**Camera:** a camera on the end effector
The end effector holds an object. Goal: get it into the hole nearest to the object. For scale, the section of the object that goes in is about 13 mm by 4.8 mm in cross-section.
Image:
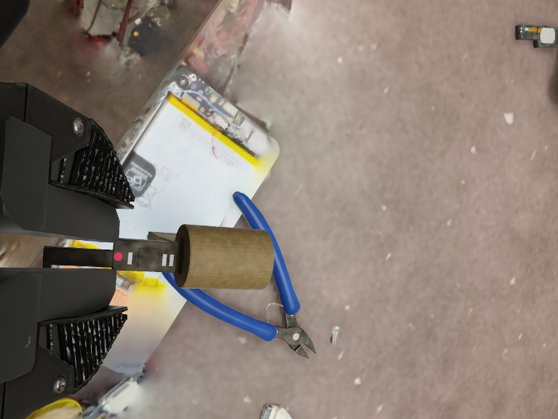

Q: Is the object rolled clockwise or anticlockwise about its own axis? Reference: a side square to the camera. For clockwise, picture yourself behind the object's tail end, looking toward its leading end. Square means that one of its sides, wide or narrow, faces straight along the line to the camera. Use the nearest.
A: Clockwise

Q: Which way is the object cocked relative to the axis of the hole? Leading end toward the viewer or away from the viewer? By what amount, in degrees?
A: Toward, 4°

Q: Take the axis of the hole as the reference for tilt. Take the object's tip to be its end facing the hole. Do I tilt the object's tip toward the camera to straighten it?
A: No.

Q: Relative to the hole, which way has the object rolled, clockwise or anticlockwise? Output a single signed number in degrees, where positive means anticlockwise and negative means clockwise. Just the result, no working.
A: -6

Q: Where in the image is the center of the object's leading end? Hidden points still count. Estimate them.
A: [176, 257]

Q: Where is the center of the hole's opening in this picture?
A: [181, 256]

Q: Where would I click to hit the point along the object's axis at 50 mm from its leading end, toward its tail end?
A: [49, 250]

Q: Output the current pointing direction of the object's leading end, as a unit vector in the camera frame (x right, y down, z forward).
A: [0.94, 0.06, 0.34]

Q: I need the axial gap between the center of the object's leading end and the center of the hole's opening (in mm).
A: 2 mm

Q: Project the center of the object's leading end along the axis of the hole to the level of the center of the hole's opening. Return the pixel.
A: [181, 257]
